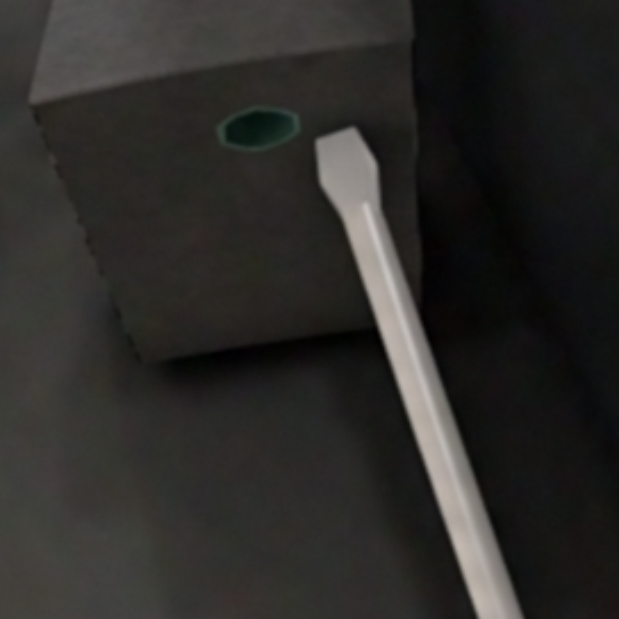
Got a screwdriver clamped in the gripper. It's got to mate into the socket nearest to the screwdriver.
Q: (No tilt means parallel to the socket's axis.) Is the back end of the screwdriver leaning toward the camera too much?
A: No

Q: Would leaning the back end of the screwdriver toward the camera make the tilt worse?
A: No

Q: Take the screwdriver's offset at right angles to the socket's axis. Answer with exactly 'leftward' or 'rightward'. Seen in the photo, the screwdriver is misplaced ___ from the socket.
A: rightward

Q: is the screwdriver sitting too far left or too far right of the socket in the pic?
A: too far right

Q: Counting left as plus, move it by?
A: 10.1 mm

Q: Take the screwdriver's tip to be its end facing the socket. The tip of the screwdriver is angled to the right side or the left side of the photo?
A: It is angled to the left side.

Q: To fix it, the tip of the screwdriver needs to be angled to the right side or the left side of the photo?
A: It needs to be angled to the right side.

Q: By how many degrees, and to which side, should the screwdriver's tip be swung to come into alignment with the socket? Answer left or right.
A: 13 degrees, right
